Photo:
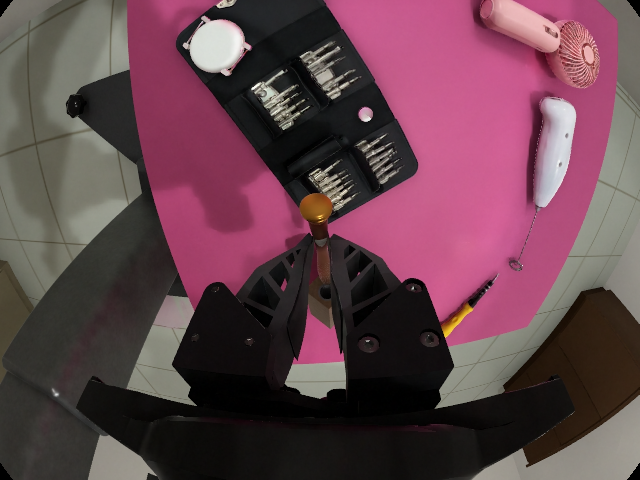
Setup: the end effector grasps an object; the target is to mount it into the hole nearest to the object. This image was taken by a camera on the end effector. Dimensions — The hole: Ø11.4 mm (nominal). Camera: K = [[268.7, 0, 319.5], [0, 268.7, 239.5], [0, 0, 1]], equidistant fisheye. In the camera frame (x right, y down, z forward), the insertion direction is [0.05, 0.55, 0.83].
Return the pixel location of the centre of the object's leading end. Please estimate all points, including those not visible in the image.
(326, 281)
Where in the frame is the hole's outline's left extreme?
(319, 292)
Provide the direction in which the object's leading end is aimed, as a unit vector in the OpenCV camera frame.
[0.07, 0.46, 0.88]
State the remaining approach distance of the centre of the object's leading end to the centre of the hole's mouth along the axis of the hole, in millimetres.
9.2 mm
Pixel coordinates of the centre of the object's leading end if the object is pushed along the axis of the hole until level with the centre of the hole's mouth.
(327, 286)
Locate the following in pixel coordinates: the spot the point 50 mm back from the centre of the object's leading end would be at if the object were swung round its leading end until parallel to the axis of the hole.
(323, 244)
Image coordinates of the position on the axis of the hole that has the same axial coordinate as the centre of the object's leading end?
(327, 287)
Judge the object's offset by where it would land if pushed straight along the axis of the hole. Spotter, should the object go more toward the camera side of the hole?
Yes
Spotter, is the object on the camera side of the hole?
No
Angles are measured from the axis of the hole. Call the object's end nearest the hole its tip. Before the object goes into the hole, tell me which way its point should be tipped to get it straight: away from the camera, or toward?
Toward
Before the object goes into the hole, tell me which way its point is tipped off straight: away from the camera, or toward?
Away
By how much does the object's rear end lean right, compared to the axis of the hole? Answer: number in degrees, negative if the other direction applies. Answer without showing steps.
-1
